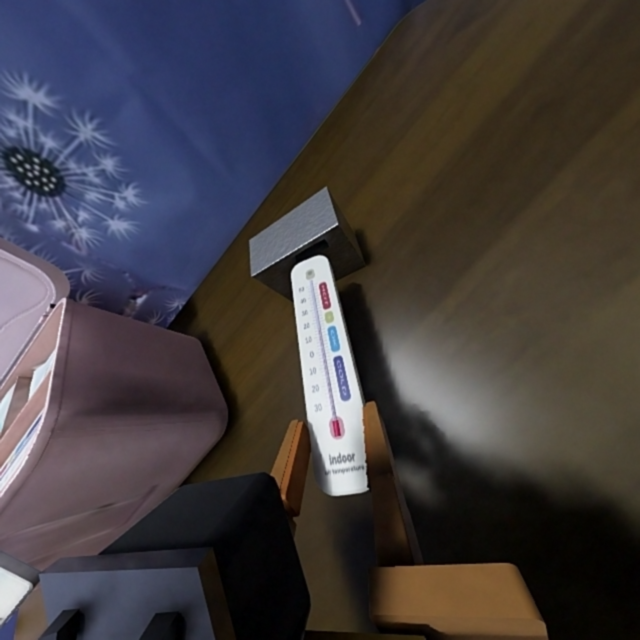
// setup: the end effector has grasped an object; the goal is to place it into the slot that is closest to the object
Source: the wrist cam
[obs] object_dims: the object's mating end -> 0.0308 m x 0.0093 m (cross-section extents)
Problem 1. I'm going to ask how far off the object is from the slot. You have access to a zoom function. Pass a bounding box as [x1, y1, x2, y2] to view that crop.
[190, 170, 430, 410]
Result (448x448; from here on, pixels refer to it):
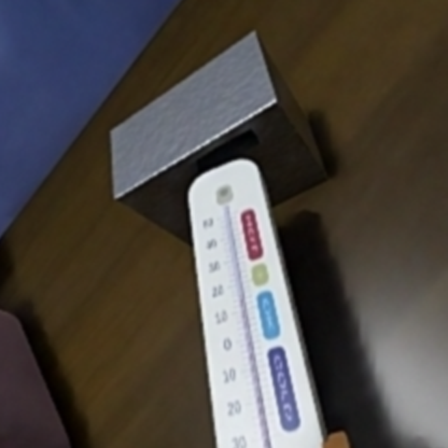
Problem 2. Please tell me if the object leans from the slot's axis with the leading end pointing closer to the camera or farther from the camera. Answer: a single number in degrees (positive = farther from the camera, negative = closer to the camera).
4
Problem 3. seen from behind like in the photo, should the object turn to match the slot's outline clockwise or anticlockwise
anticlockwise
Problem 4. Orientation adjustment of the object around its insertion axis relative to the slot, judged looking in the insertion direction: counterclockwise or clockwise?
counterclockwise
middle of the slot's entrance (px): [223, 153]
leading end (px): [223, 172]
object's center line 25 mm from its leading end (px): [231, 218]
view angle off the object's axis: 45°
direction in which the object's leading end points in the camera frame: [-0.15, -0.85, 0.51]
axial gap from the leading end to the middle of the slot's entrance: 10 mm
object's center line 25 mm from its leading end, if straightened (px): [233, 221]
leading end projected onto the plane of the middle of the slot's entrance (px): [219, 154]
